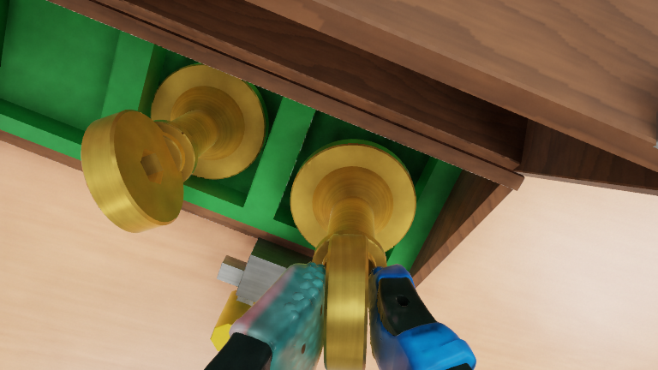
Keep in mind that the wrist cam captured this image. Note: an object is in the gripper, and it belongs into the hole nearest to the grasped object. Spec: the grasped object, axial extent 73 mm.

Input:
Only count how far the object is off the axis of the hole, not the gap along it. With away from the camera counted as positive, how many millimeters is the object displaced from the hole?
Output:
2 mm
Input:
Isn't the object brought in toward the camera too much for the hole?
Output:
No
